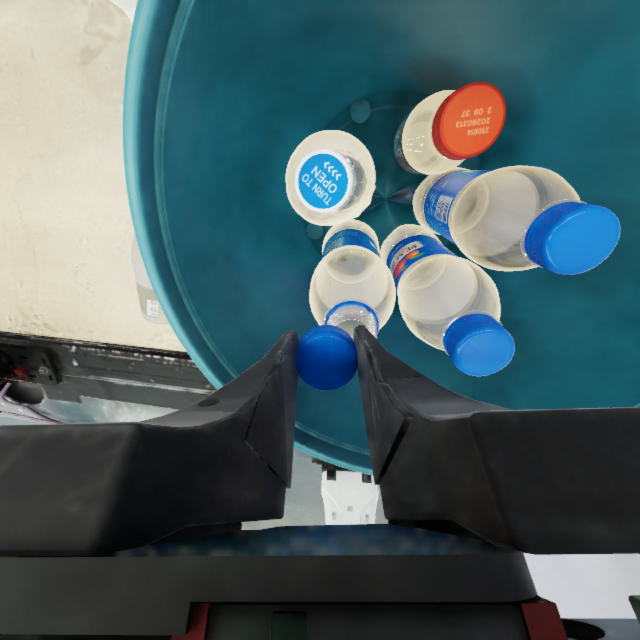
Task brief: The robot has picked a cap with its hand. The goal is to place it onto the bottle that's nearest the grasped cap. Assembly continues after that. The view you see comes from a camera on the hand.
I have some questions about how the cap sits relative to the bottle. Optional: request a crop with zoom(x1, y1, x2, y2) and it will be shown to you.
zoom(260, 270, 420, 430)
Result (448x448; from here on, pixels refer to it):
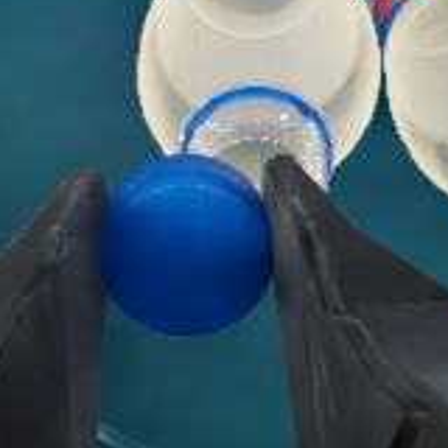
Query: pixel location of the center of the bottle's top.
(256, 192)
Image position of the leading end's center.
(186, 234)
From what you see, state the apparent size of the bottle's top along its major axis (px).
132 px
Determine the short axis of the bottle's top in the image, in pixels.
113 px
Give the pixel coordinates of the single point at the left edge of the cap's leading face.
(102, 230)
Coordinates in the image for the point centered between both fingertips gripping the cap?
(181, 153)
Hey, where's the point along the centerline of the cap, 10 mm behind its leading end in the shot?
(186, 254)
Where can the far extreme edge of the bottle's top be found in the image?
(251, 247)
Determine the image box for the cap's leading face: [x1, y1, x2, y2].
[102, 152, 270, 312]
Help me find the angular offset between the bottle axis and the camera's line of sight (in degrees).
30°
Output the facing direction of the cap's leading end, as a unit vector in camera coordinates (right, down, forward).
[0.02, -0.22, 0.98]
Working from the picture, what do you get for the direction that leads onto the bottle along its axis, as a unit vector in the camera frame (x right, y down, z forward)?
[0.09, -0.45, 0.89]
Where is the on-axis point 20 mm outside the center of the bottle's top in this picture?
(257, 253)
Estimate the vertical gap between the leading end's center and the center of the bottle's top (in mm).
9.5 mm
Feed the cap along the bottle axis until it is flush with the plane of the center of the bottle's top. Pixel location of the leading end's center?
(190, 207)
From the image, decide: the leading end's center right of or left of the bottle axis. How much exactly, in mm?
left, 12.4 mm
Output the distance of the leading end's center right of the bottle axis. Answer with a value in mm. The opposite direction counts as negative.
-12.4
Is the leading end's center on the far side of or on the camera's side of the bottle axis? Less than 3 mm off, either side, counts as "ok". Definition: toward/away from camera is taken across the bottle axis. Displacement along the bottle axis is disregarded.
far side
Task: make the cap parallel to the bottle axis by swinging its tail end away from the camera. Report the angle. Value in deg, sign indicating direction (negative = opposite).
14
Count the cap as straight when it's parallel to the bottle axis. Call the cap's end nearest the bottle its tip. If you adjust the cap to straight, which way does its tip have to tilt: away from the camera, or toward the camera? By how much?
Toward the camera, 14 degrees
